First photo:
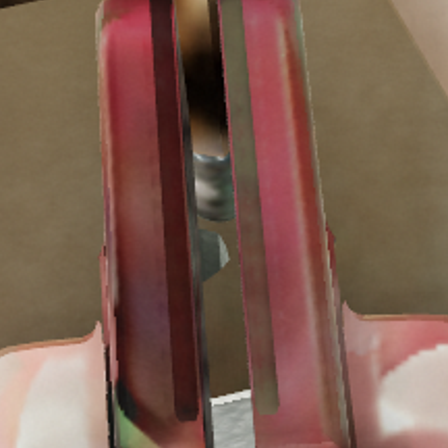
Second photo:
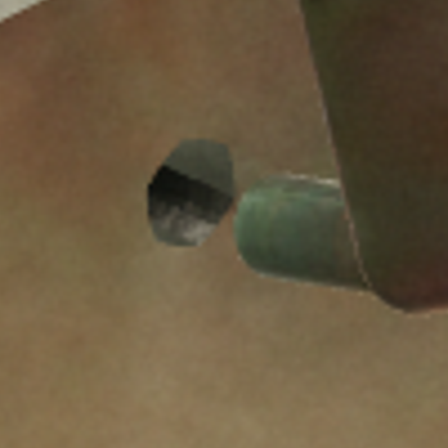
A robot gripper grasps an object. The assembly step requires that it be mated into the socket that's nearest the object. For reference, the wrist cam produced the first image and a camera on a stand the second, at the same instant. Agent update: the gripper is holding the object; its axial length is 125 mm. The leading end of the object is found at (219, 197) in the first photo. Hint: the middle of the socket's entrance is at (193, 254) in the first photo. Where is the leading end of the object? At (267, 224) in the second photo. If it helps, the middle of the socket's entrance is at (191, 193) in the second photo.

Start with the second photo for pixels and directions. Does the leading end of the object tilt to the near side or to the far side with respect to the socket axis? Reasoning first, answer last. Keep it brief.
Leading end at (267, 224)
10 mm back along its center line: (370, 241)
If it were straight, that would be at (368, 269)
The difference has a component of 8.2 px to the near side
At about 10.94 px/mm, that's 8.2 / 10.94 = 0.7 mm
Its tail end leans asin(0.7 / 10) = 4° that way, so its leading end points to the far side
Final answer: Far side
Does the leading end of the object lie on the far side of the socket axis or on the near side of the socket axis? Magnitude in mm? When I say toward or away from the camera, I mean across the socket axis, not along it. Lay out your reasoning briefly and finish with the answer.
The second photo: leading end at (267, 224), socket at (191, 193)
The first photo: leading end at (219, 197), socket at (193, 254)
Let g be the gap along the axis, d the offset away from the second photo's camera, and s the offset downward in the second photo
s ≈ -0.2 mm
In the second photo it looks 5.3 mm out along the axis: 0.7 g + 0.71 d = 5.3
In the first photo it looks 3.3 mm across the axis (right is positive): -0.85 d + 0.52 s = 3.3
Solving: g = 11.6 mm, d = -4.0 mm
Final answer: Near side, 4.0 mm
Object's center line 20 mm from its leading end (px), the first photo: (206, 83)
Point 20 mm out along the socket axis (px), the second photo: (391, 282)
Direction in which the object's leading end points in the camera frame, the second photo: [-0.65, -0.14, 0.75]
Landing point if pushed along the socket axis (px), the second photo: (152, 173)
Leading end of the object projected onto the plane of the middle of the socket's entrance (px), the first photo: (225, 267)
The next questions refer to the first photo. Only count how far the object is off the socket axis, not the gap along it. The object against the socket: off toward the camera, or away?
toward the camera
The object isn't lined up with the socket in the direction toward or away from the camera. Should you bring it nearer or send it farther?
Farther
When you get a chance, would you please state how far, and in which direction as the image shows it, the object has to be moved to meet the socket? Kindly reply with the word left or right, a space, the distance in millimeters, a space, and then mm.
left 3.3 mm
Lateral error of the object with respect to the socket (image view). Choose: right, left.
Right
